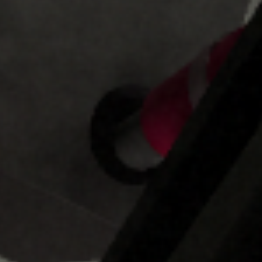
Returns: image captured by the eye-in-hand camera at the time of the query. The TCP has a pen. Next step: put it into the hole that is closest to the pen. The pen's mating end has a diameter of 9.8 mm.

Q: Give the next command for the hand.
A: Swing the pen's rear end 6° toward the bottom of the picture and 8° further from the camera, pivoting on its leading end. Move the pen 1.2 mm toward the top of the picture. Then push it straight in.
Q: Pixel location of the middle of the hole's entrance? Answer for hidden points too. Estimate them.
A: (133, 134)
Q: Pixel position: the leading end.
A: (138, 142)
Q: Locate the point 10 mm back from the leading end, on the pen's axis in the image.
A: (167, 125)
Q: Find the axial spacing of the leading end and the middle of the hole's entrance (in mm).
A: 2.2 mm
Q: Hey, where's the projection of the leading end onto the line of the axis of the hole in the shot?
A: (142, 131)
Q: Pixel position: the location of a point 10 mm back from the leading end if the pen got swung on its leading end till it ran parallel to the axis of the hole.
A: (179, 131)
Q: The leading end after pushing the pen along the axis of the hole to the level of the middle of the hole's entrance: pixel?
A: (129, 144)
